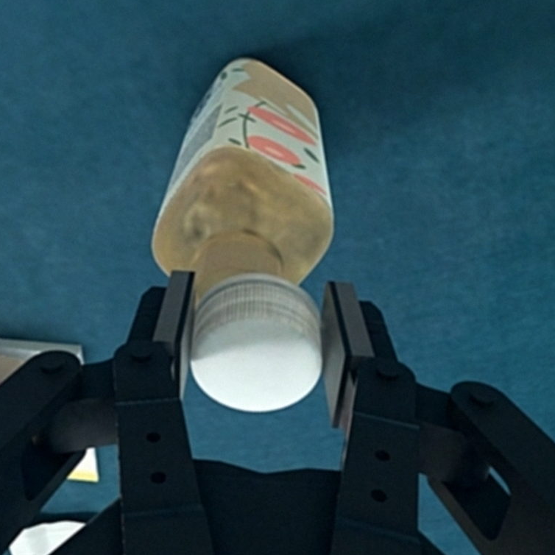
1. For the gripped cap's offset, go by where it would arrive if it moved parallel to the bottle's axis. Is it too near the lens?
Yes
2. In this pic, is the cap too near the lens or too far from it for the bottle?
Too near
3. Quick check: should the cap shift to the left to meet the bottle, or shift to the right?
It should shift to the left.
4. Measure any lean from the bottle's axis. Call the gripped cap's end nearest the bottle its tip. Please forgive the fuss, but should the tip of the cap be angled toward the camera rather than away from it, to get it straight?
No
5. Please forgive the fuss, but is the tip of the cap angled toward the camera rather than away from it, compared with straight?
Yes
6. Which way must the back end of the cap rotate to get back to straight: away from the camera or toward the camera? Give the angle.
Toward the camera, 2°
